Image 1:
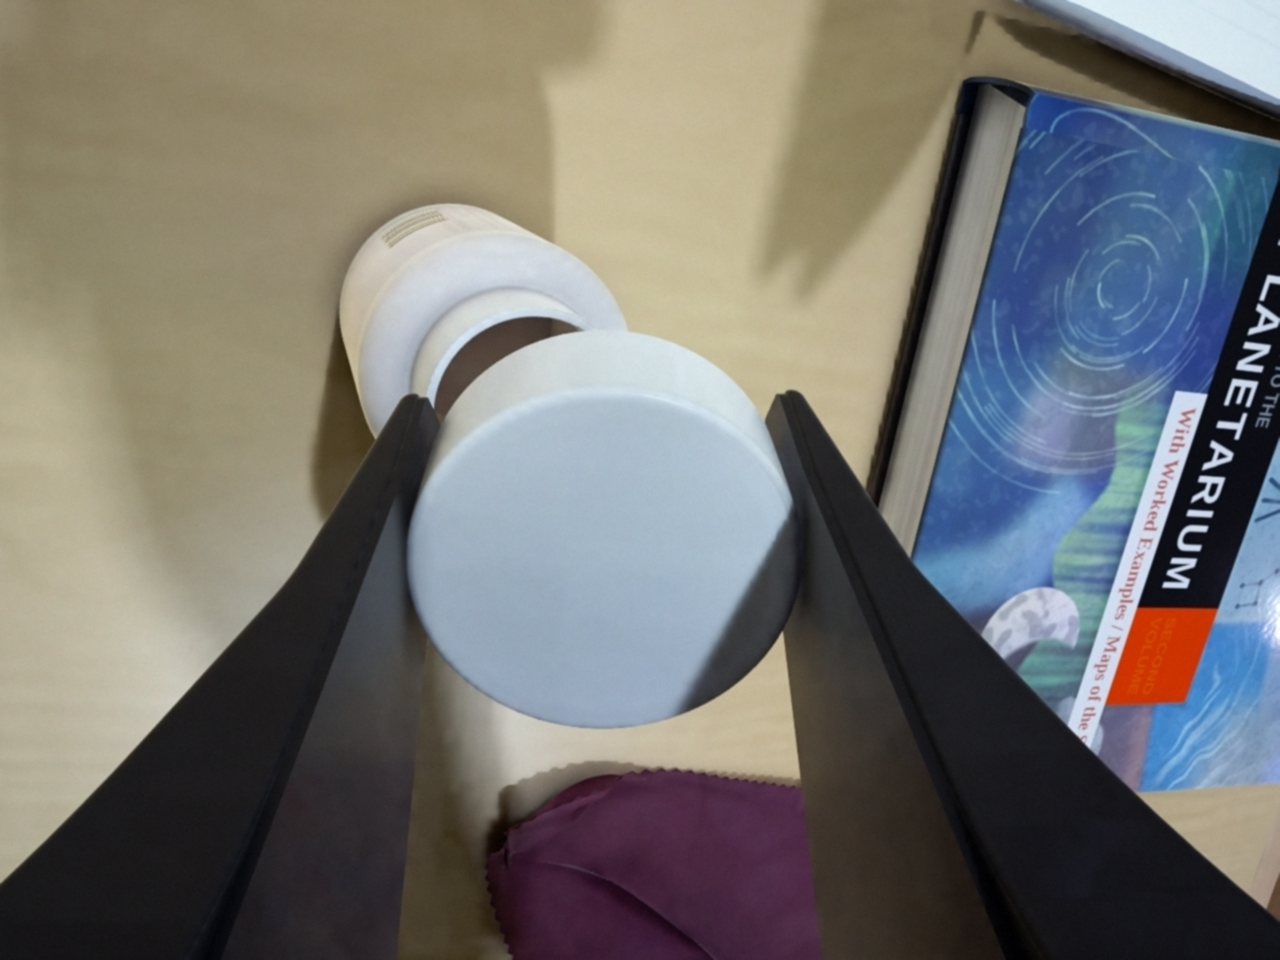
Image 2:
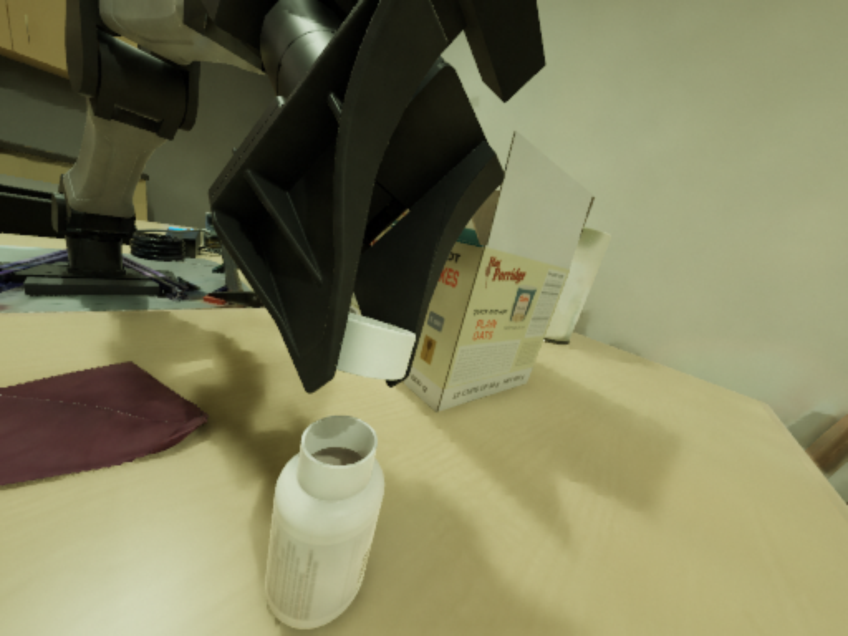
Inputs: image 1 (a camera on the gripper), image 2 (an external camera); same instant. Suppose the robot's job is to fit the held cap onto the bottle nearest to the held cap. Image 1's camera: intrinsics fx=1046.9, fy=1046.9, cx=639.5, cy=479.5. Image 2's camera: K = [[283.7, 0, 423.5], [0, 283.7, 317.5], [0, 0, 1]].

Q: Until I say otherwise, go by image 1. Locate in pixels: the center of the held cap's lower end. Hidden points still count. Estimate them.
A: (604, 498)

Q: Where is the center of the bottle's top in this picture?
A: (531, 413)

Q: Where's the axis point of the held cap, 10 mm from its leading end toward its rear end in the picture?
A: (605, 537)

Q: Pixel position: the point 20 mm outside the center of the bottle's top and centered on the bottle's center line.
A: (562, 451)

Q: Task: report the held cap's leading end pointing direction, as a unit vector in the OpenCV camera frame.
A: [-0.04, -0.44, 0.90]

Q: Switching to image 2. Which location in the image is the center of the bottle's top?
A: (341, 438)

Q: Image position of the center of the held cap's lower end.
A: (353, 361)

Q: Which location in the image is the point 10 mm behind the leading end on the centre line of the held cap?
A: (360, 338)

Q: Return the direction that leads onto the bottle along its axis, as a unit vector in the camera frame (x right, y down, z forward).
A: [-0.23, 0.94, 0.27]

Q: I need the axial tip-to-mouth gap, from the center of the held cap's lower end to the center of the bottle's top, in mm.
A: 39.7

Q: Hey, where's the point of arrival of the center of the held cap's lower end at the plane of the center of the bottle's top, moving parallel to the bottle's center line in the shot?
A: (340, 438)

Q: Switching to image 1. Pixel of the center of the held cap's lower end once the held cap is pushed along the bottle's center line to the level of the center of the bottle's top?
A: (534, 413)

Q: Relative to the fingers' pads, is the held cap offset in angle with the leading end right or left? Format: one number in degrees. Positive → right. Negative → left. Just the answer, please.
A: 0

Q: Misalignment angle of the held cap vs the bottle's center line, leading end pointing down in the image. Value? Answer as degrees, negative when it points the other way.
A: -6

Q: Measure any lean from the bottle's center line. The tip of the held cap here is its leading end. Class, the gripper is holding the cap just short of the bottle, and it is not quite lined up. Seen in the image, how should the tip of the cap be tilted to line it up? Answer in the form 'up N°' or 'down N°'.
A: down 6°

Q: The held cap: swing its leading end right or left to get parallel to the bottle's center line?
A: Left

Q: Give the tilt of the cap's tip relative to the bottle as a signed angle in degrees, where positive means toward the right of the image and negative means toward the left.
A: +16°

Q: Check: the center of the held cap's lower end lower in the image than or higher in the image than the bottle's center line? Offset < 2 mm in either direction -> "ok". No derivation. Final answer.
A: ok

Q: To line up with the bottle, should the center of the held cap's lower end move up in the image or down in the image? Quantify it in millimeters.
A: 0.1 mm up
